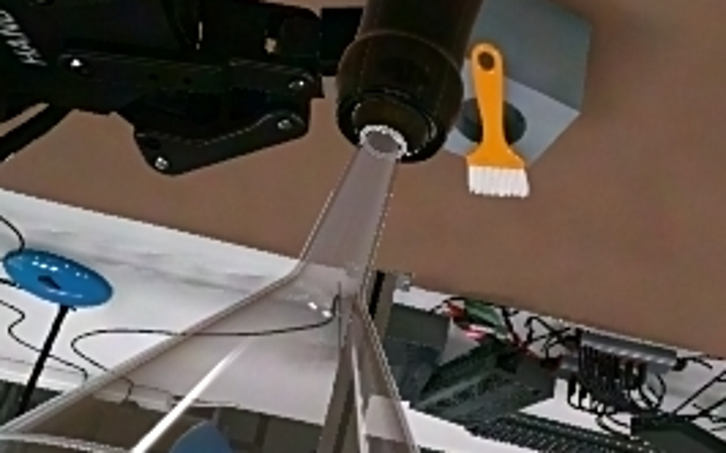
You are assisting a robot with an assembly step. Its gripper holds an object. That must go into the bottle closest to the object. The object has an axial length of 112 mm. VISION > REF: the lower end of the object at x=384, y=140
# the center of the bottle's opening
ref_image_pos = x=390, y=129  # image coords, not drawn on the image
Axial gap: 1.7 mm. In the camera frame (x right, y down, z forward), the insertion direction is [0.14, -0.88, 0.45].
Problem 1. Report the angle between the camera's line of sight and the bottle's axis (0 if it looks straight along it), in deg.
52.3 deg
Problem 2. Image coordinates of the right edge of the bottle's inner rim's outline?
x=428, y=140
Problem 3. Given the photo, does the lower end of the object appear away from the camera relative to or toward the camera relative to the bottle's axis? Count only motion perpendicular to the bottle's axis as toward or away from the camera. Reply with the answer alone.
away
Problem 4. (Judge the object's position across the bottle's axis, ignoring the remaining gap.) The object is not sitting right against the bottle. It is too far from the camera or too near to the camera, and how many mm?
Too far from the camera, by 3.0 mm.
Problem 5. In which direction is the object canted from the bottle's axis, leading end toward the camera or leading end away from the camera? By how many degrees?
away, 0.1 deg
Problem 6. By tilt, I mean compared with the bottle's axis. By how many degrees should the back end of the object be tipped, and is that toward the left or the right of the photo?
5.0°, toward the right.
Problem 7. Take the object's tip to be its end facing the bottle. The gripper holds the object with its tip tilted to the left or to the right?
The tip is tilted to the right.
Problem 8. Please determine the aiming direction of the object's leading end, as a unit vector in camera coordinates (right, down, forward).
[0.22, -0.86, 0.46]
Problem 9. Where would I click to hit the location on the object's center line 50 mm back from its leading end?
x=319, y=307
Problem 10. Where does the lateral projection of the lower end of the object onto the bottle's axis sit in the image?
x=388, y=134
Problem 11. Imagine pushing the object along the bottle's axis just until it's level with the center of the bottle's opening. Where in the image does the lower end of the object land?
x=385, y=135
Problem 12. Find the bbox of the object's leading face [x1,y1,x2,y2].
[360, 123, 407, 156]
